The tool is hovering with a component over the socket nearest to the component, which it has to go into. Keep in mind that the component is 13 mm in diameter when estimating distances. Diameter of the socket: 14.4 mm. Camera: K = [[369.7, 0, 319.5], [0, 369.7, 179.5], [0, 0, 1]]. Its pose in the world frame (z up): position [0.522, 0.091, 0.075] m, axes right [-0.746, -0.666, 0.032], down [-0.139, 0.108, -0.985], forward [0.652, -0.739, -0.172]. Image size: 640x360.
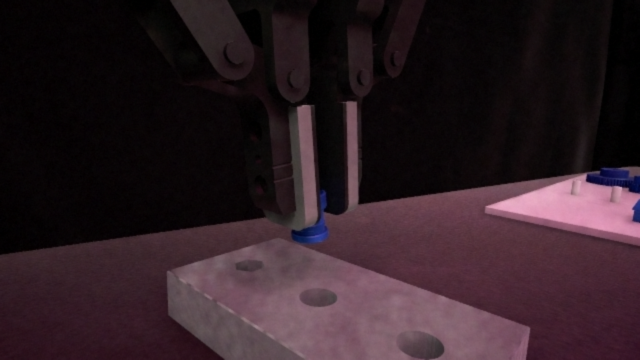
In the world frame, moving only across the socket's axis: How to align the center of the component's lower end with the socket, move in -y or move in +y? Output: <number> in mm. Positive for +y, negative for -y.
-6.6
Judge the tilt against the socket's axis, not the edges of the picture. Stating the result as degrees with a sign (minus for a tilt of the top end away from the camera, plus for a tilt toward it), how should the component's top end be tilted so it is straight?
-4°
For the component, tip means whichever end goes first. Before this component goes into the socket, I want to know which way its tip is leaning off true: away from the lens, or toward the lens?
Away from the lens
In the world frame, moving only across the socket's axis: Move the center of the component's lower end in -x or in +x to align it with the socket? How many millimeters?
+x, 1.1 mm
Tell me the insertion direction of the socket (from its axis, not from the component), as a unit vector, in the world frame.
[0.00, 0.00, -1.00]
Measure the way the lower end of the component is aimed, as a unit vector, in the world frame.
[-0.03, -0.11, -0.99]
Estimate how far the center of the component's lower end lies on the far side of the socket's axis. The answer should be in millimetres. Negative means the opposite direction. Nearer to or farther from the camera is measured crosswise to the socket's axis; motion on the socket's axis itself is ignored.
-5.6
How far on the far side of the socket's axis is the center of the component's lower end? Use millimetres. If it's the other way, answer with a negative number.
-5.6
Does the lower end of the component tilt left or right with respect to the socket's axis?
right
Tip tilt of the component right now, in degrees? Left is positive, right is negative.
-5°
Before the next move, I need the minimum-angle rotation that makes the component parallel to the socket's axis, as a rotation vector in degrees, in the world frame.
[6, -2, 0]
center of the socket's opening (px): (318, 297)
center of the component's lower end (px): (310, 236)
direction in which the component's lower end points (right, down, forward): [0.06, 0.97, 0.24]
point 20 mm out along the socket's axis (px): (319, 246)
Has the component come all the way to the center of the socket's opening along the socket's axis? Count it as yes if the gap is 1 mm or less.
no
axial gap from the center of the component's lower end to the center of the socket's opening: 25.6 mm
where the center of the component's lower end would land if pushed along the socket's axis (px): (308, 304)
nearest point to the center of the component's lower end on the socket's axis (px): (320, 231)
